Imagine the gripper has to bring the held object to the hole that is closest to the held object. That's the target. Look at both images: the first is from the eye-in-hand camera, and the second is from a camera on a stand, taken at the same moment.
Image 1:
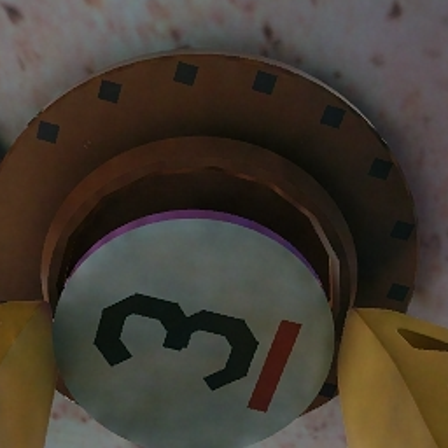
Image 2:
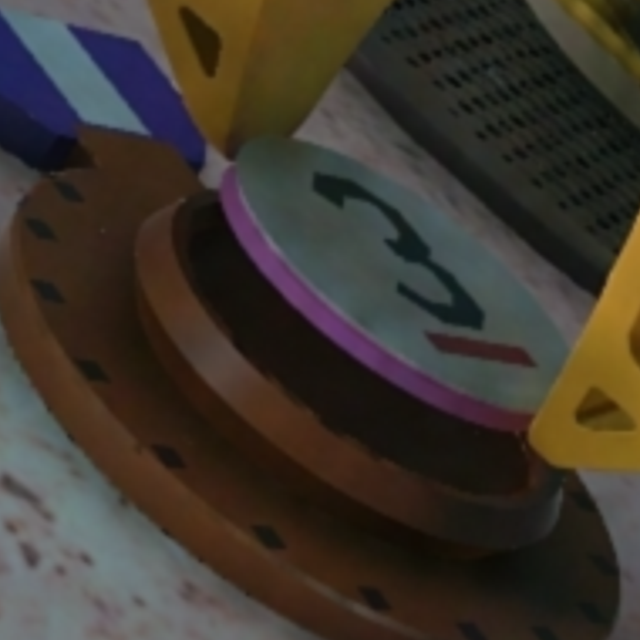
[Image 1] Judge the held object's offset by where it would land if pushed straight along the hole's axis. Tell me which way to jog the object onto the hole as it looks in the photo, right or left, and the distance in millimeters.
Right, 0.8 millimeters
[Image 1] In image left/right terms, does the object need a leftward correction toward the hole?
No
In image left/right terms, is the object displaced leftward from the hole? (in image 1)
Yes
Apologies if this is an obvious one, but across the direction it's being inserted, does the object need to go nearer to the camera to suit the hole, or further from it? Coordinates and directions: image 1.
nearer
